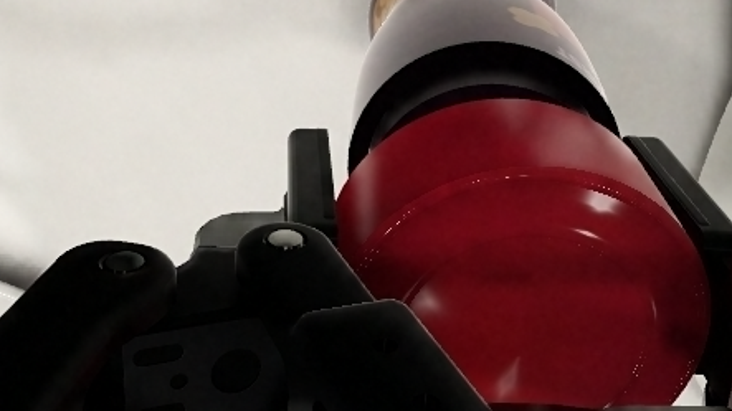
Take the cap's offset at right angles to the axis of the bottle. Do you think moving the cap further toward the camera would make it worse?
Yes

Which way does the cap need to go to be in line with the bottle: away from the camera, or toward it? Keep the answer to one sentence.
It needs to go away from the camera.

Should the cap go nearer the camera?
No

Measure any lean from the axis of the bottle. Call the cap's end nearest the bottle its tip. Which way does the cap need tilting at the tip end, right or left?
Right

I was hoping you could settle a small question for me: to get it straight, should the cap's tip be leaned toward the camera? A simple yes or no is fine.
No

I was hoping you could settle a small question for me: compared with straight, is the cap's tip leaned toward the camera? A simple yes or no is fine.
Yes

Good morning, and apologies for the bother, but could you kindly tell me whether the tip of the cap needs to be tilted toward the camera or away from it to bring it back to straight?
Away
